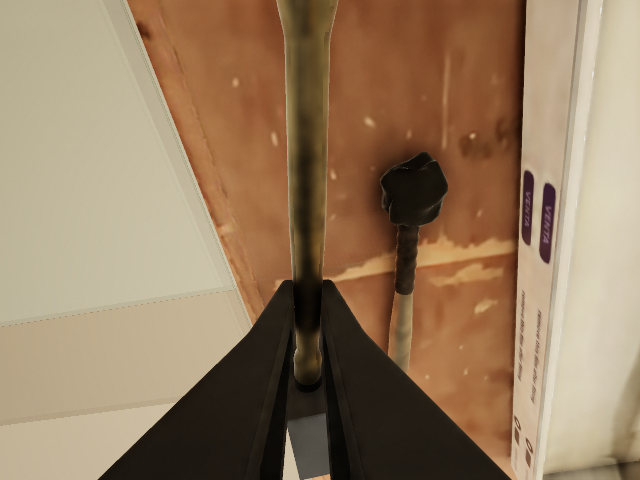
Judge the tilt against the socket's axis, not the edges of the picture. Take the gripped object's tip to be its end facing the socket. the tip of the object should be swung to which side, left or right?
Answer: right
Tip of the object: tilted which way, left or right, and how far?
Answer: 6° to the left
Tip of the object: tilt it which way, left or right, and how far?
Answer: 6° to the right
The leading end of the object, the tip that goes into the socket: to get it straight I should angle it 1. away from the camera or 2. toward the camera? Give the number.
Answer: 2
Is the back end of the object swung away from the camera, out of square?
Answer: No
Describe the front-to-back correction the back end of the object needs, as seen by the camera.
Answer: Leaning away from the camera
